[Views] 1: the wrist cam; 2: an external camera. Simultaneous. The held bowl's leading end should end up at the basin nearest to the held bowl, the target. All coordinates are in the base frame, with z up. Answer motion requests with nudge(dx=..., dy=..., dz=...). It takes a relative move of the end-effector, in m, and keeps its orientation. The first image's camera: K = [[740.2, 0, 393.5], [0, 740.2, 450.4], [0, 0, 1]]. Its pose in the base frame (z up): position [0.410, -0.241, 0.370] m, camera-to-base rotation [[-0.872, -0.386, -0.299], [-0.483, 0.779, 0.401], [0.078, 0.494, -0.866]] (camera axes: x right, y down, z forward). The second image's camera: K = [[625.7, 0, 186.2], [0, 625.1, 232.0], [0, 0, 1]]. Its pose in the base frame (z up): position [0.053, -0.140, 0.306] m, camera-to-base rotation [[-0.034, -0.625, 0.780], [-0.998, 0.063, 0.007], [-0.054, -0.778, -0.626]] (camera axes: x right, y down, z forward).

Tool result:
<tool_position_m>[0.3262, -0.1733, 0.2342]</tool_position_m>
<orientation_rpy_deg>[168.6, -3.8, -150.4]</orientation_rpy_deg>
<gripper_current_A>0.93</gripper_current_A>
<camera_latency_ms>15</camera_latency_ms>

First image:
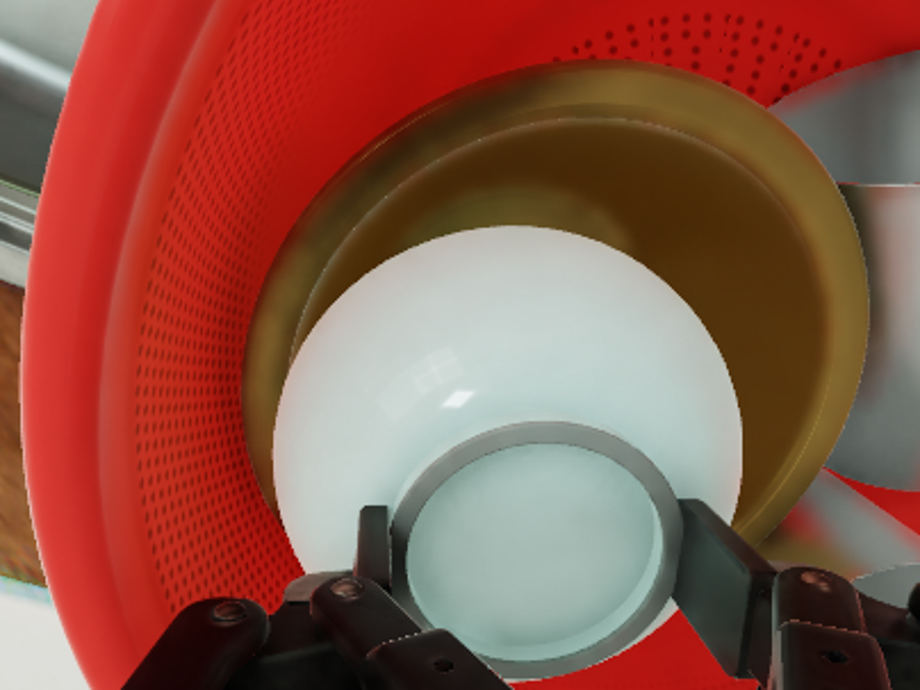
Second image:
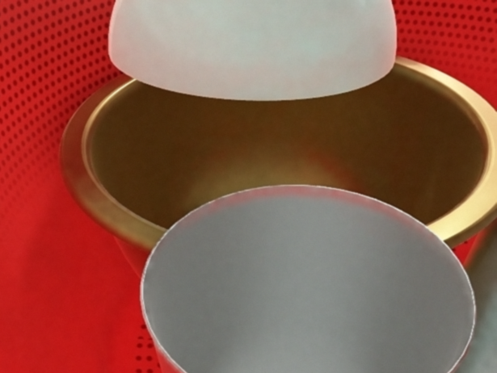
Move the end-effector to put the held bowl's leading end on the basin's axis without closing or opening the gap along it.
nudge(dx=-0.0217, dy=-0.0113, dz=0.0000)
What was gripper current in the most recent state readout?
0.93 A
